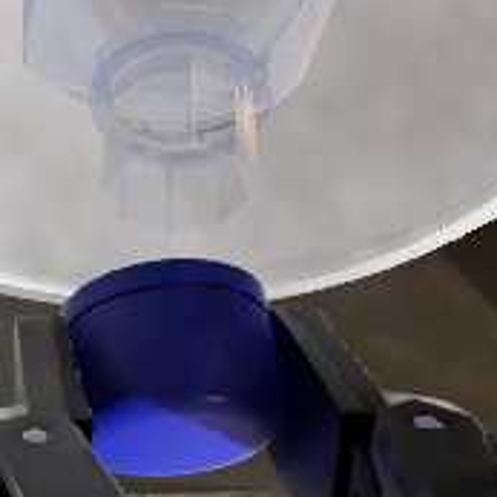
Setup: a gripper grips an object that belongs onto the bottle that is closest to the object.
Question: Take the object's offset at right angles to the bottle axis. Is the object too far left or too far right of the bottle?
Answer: left

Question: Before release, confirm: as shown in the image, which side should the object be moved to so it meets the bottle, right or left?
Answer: Right

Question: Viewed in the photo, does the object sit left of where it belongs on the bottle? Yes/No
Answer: Yes

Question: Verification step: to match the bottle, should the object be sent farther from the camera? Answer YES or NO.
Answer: YES

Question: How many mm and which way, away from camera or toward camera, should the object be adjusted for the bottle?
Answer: 3.7 mm away from the camera.

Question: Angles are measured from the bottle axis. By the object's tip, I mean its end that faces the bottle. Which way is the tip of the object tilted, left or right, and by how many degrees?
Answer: Left, 7.2 degrees

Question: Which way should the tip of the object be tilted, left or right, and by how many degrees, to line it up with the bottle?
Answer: Right, 7.2 degrees

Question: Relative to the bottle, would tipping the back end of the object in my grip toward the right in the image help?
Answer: No

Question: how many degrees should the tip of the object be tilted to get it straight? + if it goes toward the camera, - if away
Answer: -3.7°

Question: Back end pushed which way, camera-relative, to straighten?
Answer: Toward the camera.
